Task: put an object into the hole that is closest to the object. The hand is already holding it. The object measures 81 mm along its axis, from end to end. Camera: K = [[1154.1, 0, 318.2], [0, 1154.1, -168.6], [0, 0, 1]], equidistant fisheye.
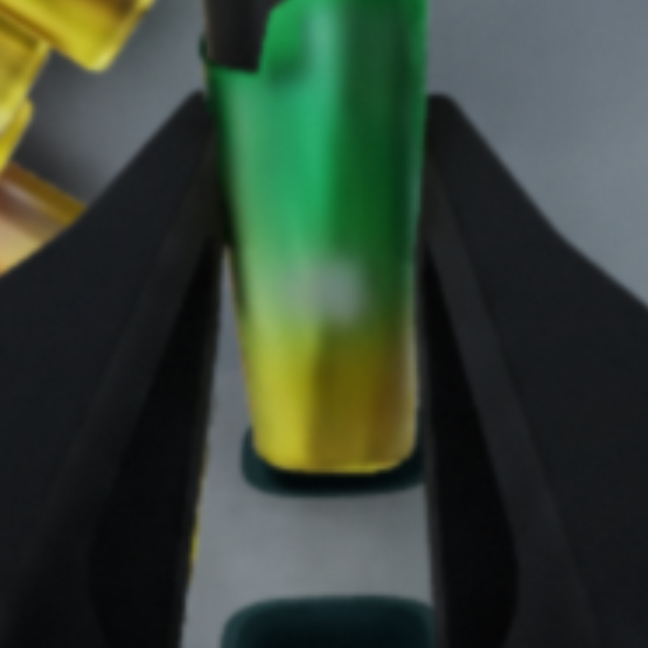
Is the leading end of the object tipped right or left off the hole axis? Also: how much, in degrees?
5 deg left
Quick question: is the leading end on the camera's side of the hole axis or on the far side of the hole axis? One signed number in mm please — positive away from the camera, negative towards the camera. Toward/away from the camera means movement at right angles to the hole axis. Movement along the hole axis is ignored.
-4.2
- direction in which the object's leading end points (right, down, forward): [0.04, 0.88, 0.47]
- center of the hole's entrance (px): (340, 449)
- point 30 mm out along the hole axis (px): (312, 323)
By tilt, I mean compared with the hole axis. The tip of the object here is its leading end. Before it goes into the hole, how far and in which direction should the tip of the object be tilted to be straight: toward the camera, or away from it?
2° toward the camera
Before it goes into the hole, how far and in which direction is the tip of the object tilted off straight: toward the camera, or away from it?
2° away from the camera
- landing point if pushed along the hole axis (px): (341, 474)
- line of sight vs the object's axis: 32 deg
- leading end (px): (335, 444)
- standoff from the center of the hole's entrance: 8.2 mm
